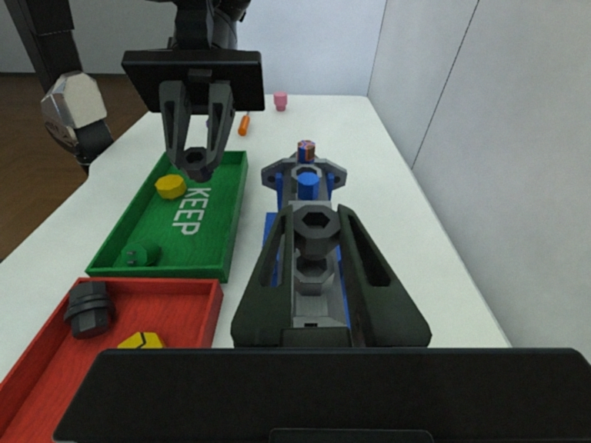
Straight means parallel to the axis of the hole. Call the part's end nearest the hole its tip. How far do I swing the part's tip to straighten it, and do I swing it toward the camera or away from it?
4°, away from the camera
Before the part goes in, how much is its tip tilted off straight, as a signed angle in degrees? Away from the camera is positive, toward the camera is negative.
-4°
